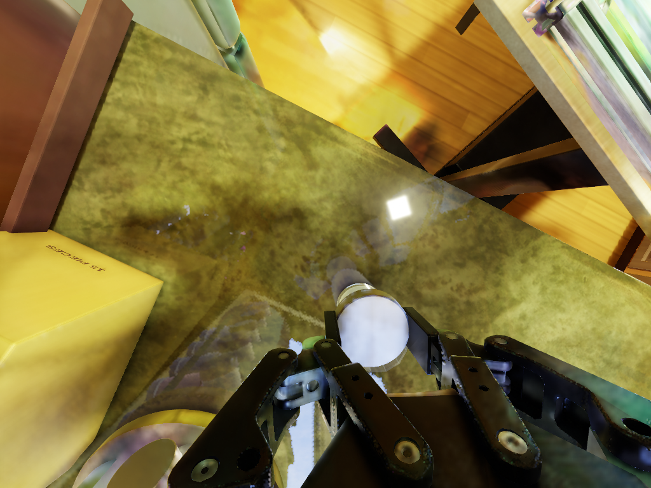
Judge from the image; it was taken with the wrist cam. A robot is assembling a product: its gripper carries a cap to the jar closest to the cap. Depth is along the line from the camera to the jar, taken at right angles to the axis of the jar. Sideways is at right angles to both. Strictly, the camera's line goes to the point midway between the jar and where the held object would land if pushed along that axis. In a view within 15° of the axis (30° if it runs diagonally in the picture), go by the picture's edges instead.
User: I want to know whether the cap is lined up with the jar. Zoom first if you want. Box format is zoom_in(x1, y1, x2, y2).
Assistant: zoom_in(300, 250, 470, 420)
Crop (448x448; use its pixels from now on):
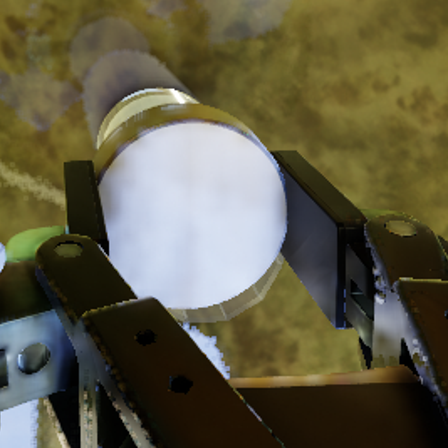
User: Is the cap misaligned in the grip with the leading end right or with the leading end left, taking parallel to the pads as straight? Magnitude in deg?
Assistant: 2° right
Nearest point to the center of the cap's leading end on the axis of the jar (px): (208, 254)
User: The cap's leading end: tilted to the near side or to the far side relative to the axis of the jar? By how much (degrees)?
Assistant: 0°
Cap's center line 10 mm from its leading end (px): (187, 210)
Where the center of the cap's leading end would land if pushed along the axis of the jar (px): (176, 188)
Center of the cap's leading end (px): (178, 192)
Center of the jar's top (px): (206, 248)
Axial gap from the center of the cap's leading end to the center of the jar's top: 2.5 mm
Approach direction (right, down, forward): [-0.04, -0.09, 0.99]
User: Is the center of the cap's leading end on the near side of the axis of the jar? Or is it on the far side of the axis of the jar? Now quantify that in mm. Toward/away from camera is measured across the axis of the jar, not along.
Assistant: 17.0 mm to the near side
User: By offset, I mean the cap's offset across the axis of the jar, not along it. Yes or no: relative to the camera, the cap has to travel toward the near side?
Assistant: No
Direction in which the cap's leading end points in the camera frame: [-0.03, -0.09, 1.00]
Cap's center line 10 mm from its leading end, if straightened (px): (188, 210)
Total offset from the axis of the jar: 17.0 mm
